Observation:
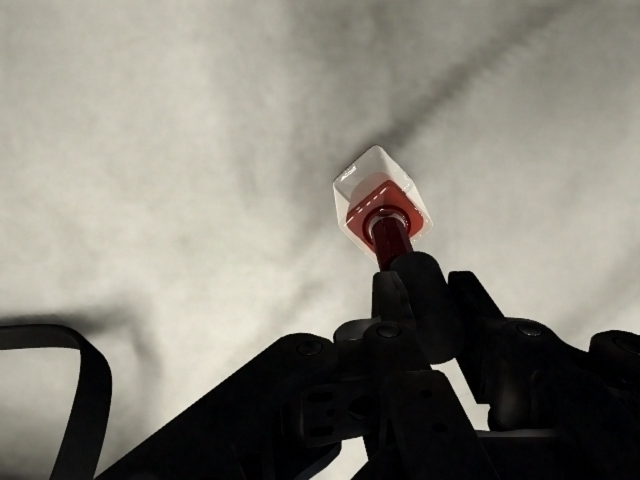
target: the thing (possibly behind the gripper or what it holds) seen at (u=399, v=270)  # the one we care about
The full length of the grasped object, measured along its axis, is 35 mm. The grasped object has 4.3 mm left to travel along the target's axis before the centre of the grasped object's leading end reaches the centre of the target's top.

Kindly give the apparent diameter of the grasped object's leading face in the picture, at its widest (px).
54
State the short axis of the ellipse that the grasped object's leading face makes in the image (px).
45
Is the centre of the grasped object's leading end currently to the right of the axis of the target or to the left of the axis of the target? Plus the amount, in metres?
0.0038 m right
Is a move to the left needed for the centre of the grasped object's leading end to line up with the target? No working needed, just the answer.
yes
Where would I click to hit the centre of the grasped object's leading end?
[413, 274]
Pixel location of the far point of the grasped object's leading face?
[420, 295]
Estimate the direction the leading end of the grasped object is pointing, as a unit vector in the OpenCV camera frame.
[-0.02, -0.45, 0.89]
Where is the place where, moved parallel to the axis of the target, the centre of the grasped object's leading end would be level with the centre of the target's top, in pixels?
[411, 267]
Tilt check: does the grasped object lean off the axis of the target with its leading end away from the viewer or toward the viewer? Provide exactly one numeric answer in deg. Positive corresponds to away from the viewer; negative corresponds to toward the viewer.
1
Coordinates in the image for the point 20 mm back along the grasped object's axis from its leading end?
[425, 309]
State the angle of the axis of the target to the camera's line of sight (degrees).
32
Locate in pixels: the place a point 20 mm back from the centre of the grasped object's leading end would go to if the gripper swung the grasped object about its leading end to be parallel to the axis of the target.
[426, 310]
